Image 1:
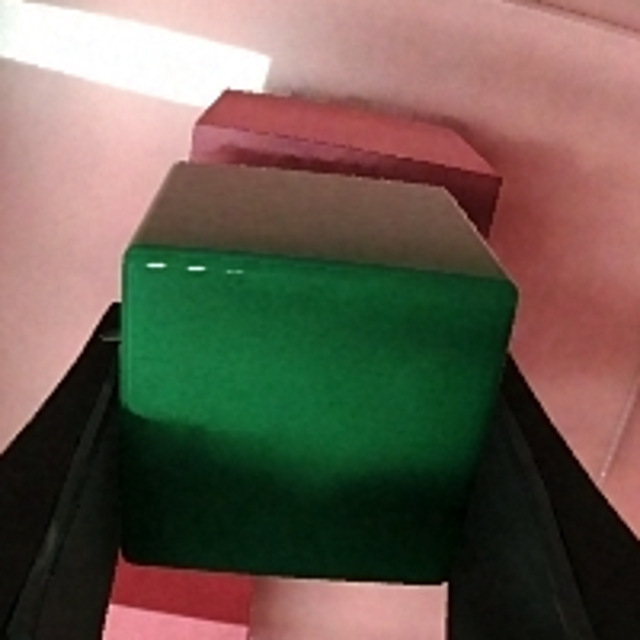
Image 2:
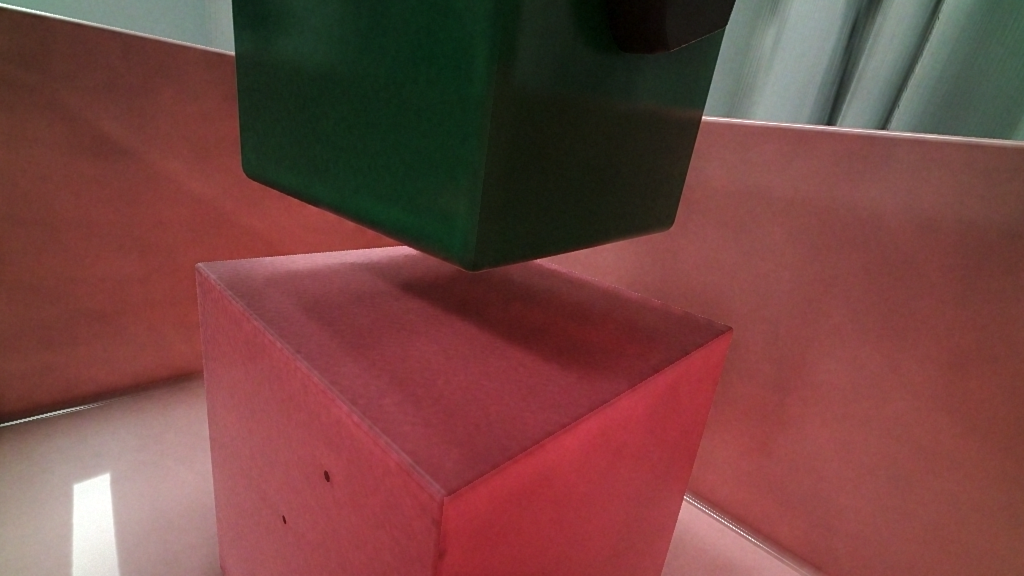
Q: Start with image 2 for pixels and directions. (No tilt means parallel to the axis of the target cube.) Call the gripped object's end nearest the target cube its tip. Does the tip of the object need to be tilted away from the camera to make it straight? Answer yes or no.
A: no
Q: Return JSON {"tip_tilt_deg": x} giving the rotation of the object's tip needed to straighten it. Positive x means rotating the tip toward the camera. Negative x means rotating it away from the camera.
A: {"tip_tilt_deg": 2}
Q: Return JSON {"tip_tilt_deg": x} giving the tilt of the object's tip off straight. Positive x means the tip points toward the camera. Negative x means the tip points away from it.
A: {"tip_tilt_deg": -2}
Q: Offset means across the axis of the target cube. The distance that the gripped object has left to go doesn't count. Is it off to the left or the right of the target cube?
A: left
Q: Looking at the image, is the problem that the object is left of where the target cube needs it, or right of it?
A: It's left of it.
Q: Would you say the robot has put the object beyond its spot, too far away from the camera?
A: Yes
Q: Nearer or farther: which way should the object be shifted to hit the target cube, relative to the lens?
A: Nearer
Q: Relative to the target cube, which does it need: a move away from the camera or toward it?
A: toward
